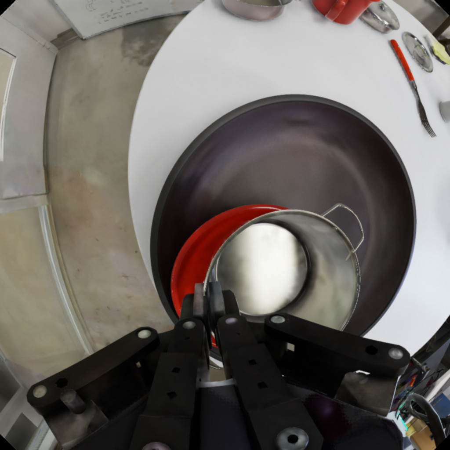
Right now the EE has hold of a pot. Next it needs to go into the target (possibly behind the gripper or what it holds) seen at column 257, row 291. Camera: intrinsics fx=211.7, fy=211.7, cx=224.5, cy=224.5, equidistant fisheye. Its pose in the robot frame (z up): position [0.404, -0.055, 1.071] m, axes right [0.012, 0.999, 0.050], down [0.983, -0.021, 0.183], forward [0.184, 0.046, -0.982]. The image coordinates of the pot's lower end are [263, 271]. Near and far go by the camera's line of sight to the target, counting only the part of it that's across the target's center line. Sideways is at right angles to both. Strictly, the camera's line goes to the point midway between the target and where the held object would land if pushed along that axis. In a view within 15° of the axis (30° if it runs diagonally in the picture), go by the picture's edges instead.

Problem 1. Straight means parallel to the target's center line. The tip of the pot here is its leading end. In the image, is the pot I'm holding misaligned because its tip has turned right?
No

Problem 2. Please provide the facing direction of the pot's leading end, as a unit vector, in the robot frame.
[0.19, 0.00, -0.98]

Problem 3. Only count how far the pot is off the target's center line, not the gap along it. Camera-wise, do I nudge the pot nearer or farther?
farther

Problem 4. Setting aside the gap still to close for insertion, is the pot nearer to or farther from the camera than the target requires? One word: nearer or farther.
nearer

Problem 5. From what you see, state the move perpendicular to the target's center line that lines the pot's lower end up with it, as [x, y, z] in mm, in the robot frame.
[25.3, -1.6, 0.0]

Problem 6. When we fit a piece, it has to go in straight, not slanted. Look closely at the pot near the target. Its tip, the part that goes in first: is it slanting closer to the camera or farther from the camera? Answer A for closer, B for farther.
B

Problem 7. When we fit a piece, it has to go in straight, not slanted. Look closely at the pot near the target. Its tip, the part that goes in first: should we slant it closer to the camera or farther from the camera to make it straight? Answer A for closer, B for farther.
A

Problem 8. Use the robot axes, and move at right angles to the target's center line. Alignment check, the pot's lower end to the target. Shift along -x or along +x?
+x

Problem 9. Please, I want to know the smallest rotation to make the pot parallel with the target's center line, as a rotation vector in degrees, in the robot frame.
[0, 11, 0]
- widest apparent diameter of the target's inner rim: 158 px
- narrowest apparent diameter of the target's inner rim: 135 px
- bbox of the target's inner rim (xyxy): [176, 209, 329, 349]
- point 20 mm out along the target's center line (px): [262, 302]
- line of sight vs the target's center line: 31°
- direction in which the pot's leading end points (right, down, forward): [-0.04, 0.00, 1.00]
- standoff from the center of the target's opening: 11.7 mm
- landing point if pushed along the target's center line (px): [260, 266]
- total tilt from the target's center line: 11°
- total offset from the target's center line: 25.4 mm
